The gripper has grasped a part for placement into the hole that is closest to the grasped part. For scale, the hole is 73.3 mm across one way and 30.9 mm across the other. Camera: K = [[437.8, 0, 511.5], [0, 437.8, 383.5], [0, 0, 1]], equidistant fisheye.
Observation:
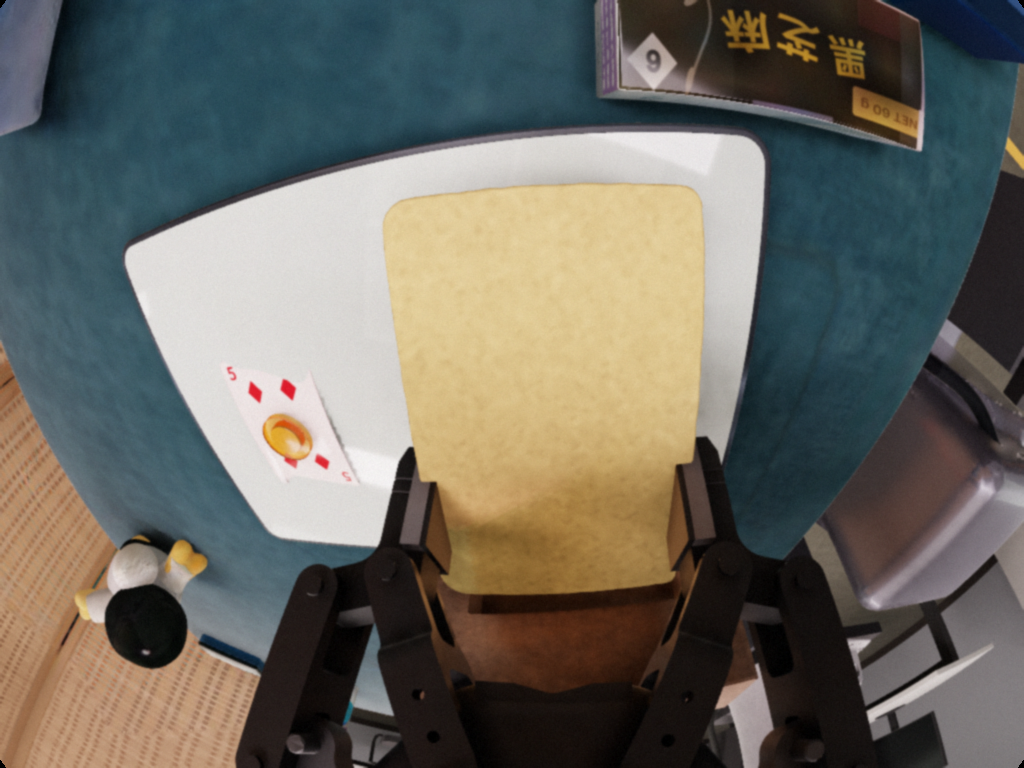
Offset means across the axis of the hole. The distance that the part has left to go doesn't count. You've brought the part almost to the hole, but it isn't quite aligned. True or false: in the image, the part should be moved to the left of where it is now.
False
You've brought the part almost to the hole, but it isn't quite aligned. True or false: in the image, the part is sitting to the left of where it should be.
True
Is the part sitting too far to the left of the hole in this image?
Yes
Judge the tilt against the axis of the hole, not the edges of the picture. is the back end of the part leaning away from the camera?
yes
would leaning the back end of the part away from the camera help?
no
